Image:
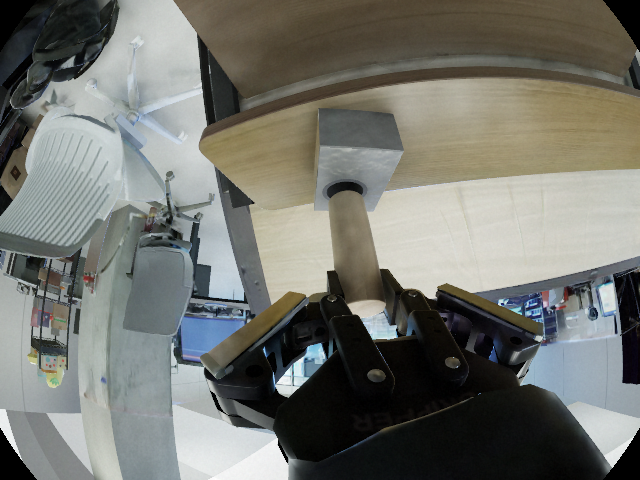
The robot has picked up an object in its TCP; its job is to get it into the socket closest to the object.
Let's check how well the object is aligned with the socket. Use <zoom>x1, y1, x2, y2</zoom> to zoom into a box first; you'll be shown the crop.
<zoom>230, 140, 450, 360</zoom>
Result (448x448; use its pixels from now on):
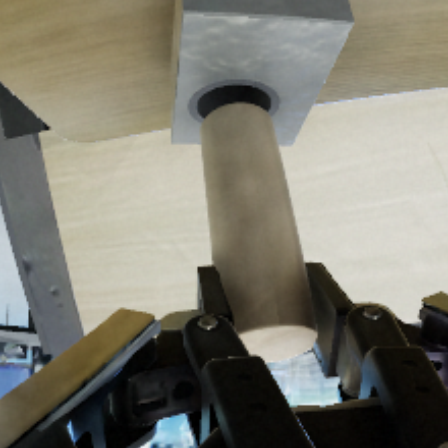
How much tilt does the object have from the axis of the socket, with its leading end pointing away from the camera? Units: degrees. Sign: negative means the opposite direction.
16
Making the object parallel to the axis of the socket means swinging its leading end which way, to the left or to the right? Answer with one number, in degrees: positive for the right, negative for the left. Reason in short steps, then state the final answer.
Leading end at (236, 129)
50 mm back along its center line: (253, 235)
If it were straight, that would be at (245, 252)
The difference has a component of 9.4 px to the right
At about 2.9 px/mm, that's 9.4 / 2.9 = 3.2 mm
Its rear end leans asin(3.2 / 50) = 4° that way, so its leading end points to the left
Answer: 4
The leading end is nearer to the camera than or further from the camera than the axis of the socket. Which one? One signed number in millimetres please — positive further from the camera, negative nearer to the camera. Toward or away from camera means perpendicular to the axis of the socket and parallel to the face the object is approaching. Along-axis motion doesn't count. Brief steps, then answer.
Leading end at (236, 129), socket at (234, 106)
Gap along the axis ≈ 12.7 mm
Pushed straight in, it lands at (234, 102)
Its miss has a component of 3.4 px nearer to the camera
Scale that way ≈ 1.32 px/mm
Offset = 3.4 / 1.32 = 2.6 mm
Answer: -2.6
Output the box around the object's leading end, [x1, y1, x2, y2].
[199, 101, 273, 155]
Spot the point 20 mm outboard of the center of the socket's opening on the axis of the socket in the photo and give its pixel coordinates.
(237, 149)
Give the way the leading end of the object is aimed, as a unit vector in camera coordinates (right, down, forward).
[-0.05, -0.79, 0.61]
